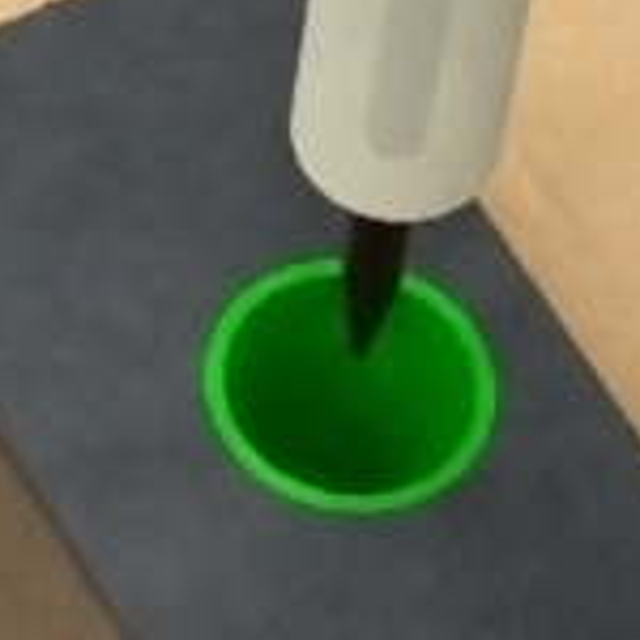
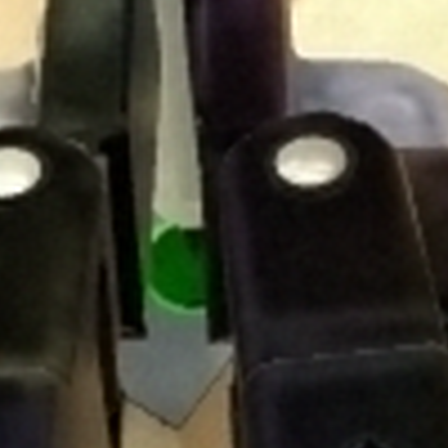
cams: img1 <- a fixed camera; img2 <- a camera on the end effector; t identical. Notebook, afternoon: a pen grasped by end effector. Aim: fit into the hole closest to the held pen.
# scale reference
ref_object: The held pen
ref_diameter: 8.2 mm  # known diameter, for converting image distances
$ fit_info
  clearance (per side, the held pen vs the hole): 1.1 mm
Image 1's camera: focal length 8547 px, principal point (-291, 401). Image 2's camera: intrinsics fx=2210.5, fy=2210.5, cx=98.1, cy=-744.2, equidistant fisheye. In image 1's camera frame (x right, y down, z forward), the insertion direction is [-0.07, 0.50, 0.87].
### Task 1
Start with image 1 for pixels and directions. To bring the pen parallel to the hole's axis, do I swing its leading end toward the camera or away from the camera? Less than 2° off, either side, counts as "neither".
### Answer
neither
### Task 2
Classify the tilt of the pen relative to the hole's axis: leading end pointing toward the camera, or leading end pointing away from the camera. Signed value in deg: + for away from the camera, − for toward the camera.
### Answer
-1
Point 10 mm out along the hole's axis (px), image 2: (190, 229)
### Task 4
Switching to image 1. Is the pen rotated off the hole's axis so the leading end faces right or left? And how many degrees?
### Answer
Right, 3°
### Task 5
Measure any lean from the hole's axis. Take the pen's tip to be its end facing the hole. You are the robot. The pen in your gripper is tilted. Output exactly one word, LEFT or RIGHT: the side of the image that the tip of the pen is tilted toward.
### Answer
RIGHT
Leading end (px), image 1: (359, 349)
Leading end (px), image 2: (196, 255)
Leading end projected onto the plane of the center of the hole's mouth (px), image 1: (352, 377)
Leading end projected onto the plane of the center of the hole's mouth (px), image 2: (197, 263)
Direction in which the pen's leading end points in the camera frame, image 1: [-0.02, 0.52, 0.85]
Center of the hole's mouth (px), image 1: (350, 384)
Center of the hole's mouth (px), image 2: (194, 263)
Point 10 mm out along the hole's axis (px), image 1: (383, 257)
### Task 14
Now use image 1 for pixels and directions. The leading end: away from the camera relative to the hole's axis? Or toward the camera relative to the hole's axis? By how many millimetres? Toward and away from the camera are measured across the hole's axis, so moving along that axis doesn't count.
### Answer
Away, 0.3 mm
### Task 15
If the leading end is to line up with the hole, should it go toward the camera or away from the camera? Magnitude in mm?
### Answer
Toward, 0.3 mm
